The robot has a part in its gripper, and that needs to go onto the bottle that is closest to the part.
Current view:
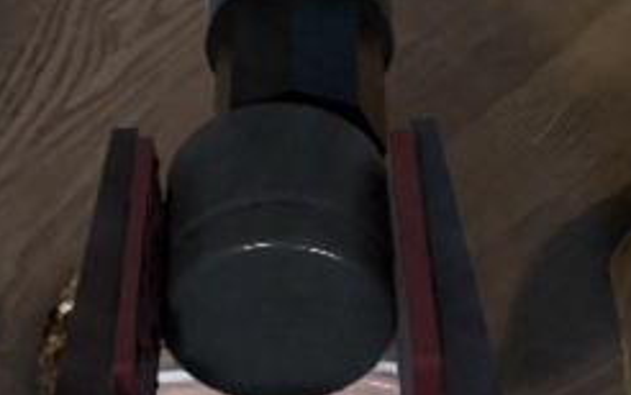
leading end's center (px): [277, 192]
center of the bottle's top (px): [298, 155]
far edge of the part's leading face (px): [276, 274]
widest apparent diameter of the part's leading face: 223 px
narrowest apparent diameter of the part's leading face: 170 px
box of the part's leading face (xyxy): [166, 102, 389, 274]
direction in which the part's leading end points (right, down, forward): [-0.02, -0.64, 0.76]
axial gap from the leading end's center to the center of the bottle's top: 10 mm
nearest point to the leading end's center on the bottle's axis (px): [298, 207]
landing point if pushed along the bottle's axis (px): [278, 141]

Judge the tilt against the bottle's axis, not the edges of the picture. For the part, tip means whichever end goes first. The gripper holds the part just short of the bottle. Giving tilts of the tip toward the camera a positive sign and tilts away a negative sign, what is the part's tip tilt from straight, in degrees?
-7°

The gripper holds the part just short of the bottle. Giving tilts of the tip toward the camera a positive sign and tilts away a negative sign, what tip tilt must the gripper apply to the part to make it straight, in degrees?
+7°

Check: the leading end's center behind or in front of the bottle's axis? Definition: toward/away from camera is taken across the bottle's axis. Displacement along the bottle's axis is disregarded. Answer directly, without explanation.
in front

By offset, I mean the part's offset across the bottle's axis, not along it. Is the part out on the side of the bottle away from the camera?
No
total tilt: 7°
